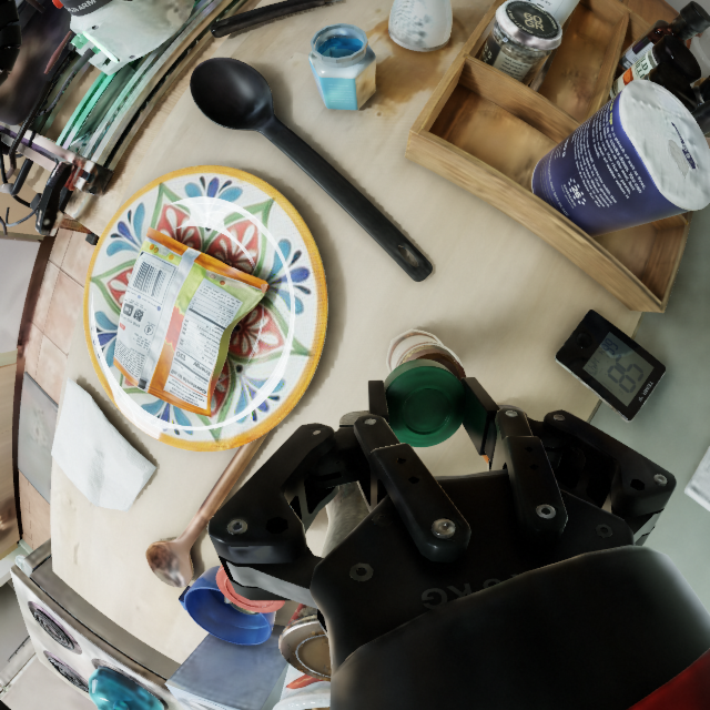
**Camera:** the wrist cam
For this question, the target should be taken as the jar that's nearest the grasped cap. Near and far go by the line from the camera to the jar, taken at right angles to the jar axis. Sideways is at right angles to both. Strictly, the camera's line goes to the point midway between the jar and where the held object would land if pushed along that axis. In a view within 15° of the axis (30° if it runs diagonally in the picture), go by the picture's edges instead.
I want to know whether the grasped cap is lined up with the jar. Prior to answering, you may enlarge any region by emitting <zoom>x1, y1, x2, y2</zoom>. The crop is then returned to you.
<zoom>310, 310, 480, 480</zoom>
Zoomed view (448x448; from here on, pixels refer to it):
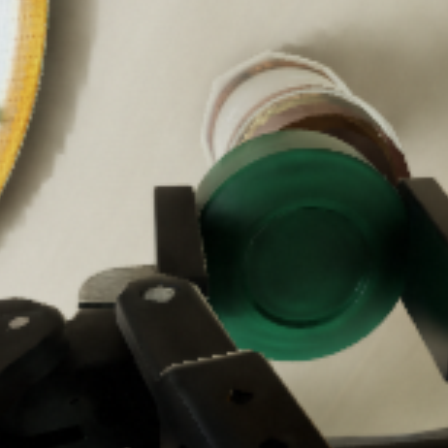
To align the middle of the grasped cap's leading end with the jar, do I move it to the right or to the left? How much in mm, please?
9.2 mm right
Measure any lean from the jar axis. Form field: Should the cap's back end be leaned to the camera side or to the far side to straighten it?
The back end should be leaned 6.4° to the camera side.
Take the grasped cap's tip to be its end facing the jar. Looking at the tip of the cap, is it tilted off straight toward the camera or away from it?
Toward
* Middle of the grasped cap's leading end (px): (289, 229)
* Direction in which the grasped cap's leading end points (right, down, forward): [0.01, -0.24, 0.97]
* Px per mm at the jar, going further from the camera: 4.8
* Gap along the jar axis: 4.0 mm
